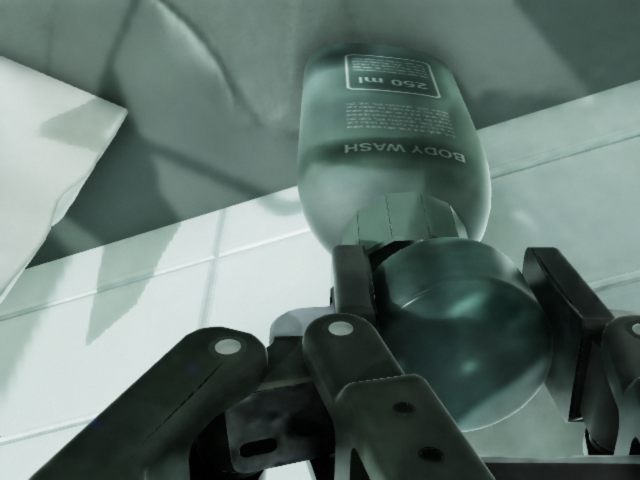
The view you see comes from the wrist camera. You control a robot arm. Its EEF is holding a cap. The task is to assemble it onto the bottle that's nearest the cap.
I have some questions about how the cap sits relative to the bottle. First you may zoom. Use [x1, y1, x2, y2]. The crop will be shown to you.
[260, 100, 640, 480]
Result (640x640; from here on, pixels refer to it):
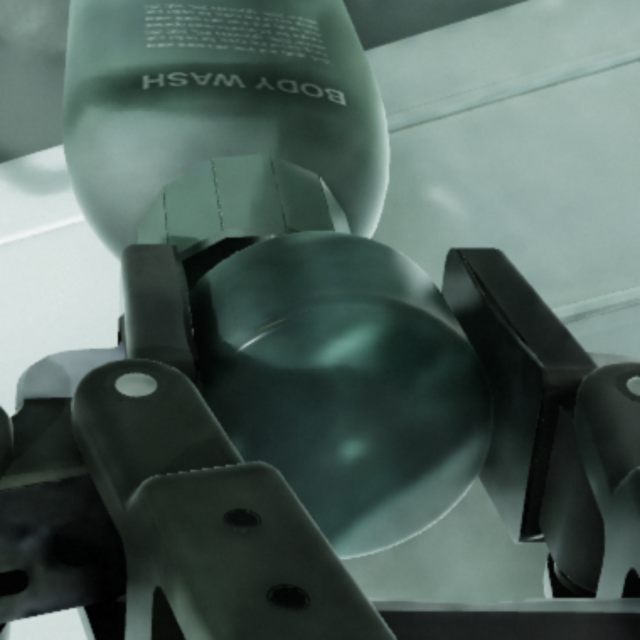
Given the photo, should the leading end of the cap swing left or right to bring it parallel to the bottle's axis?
right
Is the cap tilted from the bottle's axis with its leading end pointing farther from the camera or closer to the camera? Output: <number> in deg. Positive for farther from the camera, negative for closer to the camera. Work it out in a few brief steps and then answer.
If it were straight, the cap would be seen about 40° from end-on
It's seen about 30° from end-on
Its back end leans 40 - 30 = 10° closer to the camera, so its leading end points farther from the camera
=> 10
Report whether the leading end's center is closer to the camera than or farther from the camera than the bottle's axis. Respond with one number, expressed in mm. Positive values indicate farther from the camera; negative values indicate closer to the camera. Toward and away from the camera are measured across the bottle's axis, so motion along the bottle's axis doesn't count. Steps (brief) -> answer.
Leading end at [307, 348], bottle at [253, 320]
Gap along the axis ≈ 11.3 mm
Pushed straight on, it lands at [296, 298]
Its miss has a component of 13.7 px closer to the camera
Scale that way ≈ 5.56 px/mm
Offset = 13.7 / 5.56 = 2.5 mm
=> -2.5
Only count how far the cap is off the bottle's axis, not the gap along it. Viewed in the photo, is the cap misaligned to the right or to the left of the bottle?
Right
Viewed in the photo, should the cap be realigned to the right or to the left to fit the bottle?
Left
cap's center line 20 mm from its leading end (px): [337, 426]
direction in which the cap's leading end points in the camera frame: [-0.02, -0.38, 0.92]
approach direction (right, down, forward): [-0.01, -0.55, 0.83]
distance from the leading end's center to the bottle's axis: 6.9 mm
